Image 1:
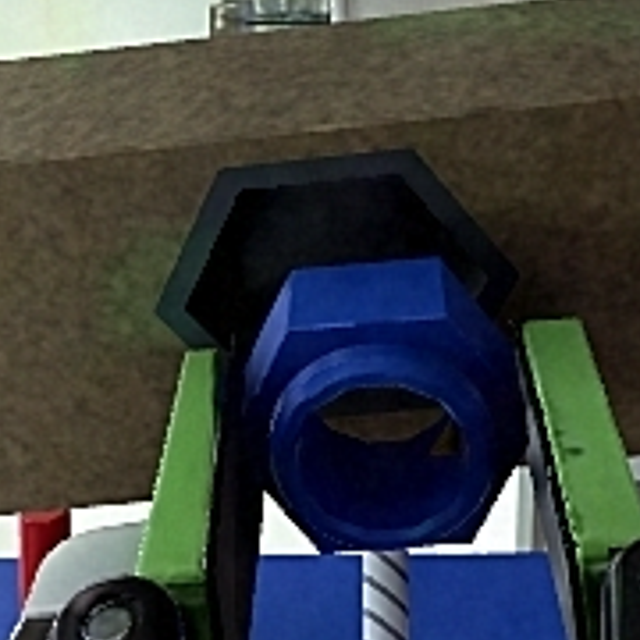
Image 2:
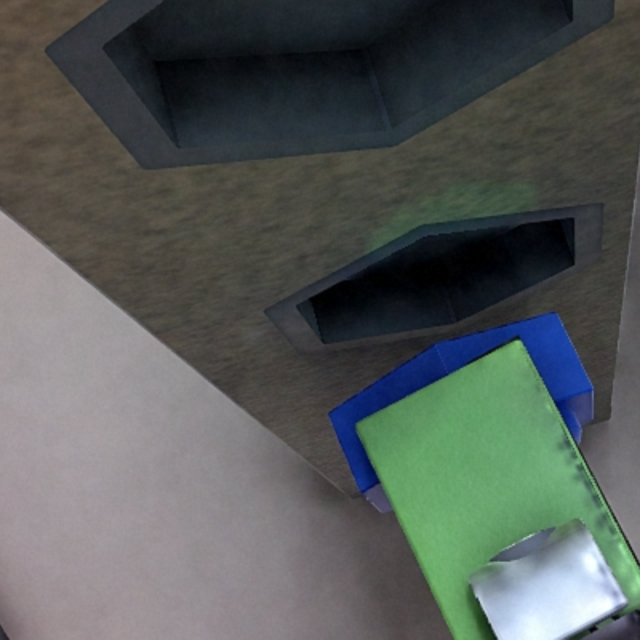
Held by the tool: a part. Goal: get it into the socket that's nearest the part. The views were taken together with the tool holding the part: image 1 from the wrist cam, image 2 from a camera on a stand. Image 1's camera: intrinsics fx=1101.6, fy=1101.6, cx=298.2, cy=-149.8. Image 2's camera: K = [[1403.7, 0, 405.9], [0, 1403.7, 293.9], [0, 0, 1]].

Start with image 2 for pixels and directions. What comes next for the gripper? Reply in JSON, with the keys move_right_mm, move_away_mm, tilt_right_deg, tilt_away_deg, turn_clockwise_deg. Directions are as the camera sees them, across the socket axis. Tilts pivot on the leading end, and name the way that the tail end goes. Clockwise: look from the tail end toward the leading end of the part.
{"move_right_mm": 3.1, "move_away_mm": -5.3, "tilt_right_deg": -7, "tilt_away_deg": 1, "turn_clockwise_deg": 0}
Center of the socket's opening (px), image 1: [335, 293]
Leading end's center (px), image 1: [379, 372]
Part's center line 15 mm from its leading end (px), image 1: [382, 457]
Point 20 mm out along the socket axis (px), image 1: [339, 407]
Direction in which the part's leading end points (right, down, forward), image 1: [0.04, -0.24, 0.97]
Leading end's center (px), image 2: [448, 378]
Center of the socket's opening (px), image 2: [441, 284]
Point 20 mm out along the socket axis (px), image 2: [483, 417]
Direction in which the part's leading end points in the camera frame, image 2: [-0.39, -0.87, 0.31]
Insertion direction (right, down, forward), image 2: [-0.28, -0.92, 0.29]
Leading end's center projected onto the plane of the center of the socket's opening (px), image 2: [424, 300]
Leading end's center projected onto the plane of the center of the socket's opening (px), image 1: [373, 306]
